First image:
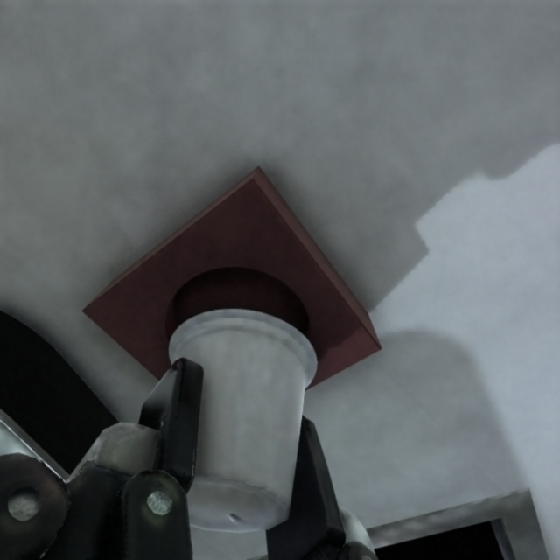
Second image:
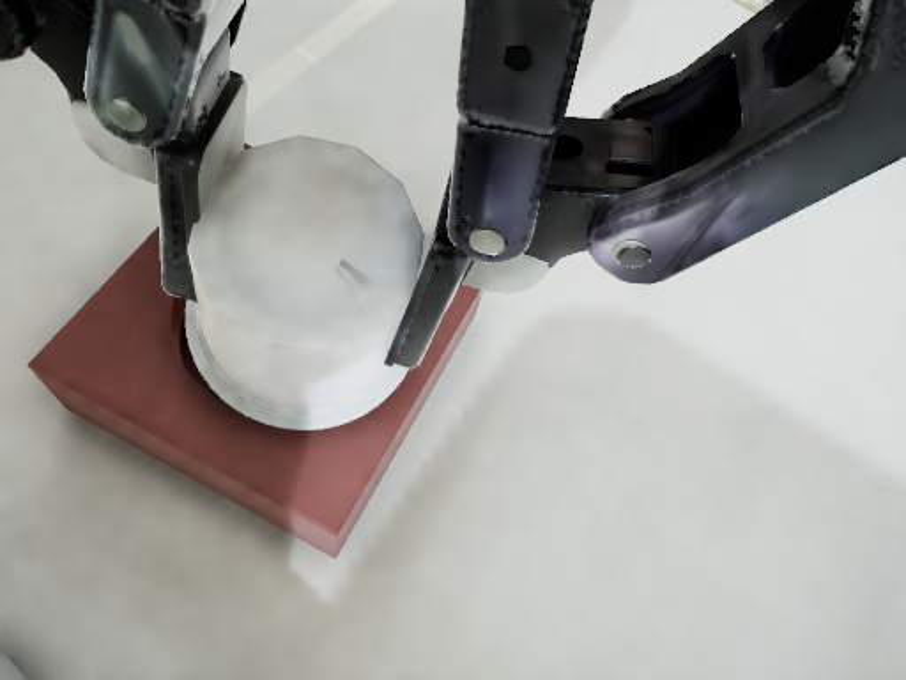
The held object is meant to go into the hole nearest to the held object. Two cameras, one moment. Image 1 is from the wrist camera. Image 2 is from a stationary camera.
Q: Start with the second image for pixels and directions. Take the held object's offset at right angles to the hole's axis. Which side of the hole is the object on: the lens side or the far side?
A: the lens side
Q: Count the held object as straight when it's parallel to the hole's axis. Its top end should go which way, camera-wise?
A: Away from the camera.
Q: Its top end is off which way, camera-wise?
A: Toward the camera.
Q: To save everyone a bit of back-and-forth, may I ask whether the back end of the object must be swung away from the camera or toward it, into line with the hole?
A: Away
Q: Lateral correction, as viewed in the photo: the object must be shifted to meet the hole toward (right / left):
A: Left
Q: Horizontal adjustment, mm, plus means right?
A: -4.1 mm
